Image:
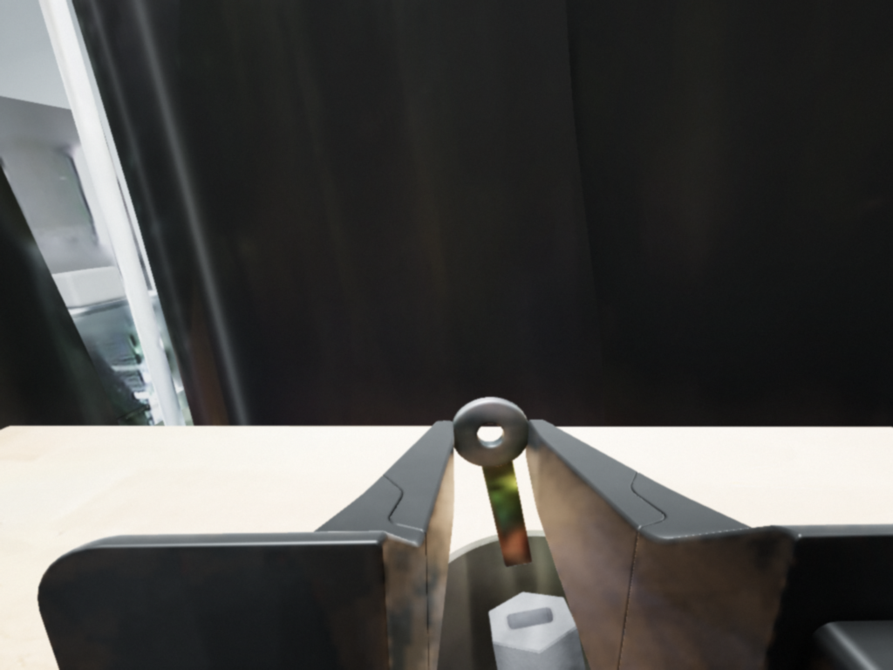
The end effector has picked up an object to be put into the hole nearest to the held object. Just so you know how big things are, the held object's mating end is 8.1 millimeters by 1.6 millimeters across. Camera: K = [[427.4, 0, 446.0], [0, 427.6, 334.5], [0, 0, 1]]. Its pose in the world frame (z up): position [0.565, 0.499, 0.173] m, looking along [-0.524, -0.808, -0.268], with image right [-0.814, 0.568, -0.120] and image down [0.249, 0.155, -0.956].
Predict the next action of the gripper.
Swing the object's tail end 23 degrees to the far side, pivoting on its leading end. Roll it 3 degrees counterclockwise, as seen from its tail end. Shift the object 4.7 mm to the far side. Then slide it straight in.
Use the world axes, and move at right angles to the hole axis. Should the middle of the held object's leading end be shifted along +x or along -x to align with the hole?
-x
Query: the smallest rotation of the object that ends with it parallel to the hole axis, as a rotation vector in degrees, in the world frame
[18, -14, -2]
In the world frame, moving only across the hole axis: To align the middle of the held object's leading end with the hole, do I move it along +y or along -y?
-y
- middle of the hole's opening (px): [530, 618]
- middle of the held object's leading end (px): [518, 564]
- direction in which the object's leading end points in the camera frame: [0.22, 0.91, 0.36]
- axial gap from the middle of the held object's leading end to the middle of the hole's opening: 18.5 mm
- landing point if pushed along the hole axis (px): [531, 628]
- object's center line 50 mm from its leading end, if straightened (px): [485, 393]
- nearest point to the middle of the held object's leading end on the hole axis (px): [517, 556]
